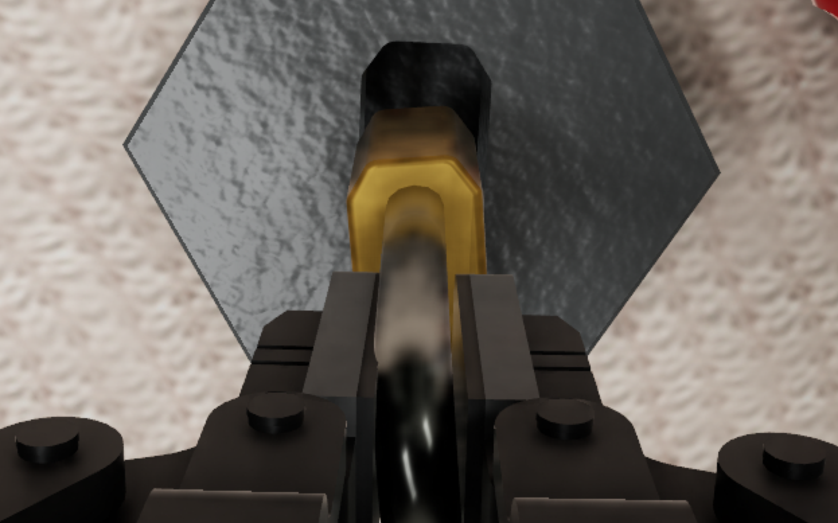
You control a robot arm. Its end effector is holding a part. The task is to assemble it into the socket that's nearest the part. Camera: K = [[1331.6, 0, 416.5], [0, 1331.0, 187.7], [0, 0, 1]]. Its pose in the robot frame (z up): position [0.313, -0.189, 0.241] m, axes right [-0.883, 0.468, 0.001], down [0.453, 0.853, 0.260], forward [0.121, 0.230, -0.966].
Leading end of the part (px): x=420, y=215
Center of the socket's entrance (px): x=422, y=159
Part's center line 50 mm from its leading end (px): x=419, y=337
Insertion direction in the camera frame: [0.00, -0.26, 0.97]
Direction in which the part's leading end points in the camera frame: [0.00, -0.28, 0.96]
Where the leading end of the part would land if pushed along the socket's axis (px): x=420, y=210
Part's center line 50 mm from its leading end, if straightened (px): x=422, y=328
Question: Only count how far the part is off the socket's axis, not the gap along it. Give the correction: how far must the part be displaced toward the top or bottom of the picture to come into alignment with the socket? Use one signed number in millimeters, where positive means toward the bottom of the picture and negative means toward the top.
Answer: -8 mm
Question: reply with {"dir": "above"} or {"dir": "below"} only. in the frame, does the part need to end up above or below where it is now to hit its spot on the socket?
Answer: {"dir": "above"}
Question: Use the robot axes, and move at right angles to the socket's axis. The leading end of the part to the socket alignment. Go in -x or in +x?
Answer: -x
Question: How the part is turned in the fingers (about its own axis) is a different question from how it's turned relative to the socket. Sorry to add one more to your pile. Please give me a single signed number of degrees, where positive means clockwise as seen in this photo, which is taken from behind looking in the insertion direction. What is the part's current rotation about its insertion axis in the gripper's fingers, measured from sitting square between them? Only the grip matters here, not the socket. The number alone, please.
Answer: -5
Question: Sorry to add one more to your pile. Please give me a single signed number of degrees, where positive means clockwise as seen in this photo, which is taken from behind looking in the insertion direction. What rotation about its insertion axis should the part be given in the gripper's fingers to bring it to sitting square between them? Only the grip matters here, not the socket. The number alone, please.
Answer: 5
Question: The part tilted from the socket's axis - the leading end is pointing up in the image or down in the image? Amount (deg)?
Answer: Up, 1°
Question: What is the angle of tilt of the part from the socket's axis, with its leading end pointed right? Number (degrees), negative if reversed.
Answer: 0
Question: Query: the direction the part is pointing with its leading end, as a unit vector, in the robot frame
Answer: [-0.02, -0.02, -1.00]
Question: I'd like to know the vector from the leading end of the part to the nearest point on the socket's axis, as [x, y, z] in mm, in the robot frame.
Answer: [-4.2, -7.3, 0.0]
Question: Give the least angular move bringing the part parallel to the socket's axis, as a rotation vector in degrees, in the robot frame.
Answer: [1, -1, 0]
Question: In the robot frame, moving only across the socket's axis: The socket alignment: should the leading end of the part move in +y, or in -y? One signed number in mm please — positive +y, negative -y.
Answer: -7
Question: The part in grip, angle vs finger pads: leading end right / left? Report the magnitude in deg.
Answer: 0°
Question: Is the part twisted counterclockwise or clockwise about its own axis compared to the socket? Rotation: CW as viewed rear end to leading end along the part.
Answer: Counterclockwise
